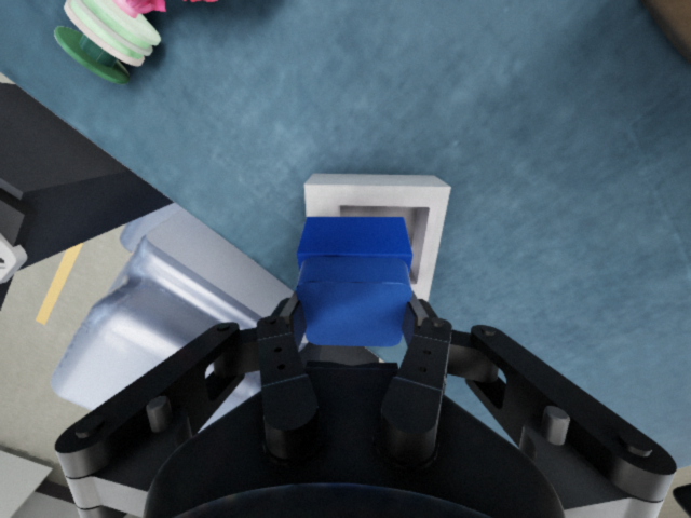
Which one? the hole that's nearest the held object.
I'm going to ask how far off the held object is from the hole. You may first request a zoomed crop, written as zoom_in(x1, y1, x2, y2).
zoom_in(200, 100, 460, 360)
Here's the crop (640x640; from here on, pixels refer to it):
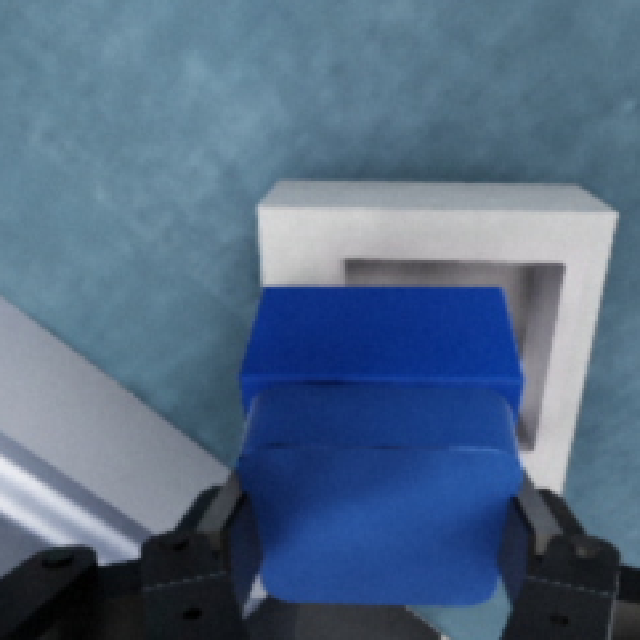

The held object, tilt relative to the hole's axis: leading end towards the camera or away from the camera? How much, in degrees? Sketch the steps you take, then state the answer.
If it were straight, the held object would be seen about 27° from end-on
It's seen about 40° from end-on
Its tail end leans 40 - 27 = 13° away from the camera, so its leading end points towards the camera
Final answer: towards, 13°

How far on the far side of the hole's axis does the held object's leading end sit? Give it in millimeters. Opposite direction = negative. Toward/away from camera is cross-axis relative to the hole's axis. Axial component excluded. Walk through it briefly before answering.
Leading end at [381, 377], hole at [443, 362]
Gap along the axis ≈ 11.6 mm
Pushed straight in, it lands at [381, 361]
Its miss has a component of 7.1 px towards the camera
Scale that way ≈ 2.86 px/mm
Offset = 7.1 / 2.86 = 2.5 mm
Final answer: -2.5

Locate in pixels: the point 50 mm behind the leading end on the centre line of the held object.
[378, 511]

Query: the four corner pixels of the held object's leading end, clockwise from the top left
[261, 284], [503, 285], [477, 453], [284, 450]

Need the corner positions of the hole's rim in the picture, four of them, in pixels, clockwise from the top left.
[338, 258], [566, 262], [533, 453], [339, 447]
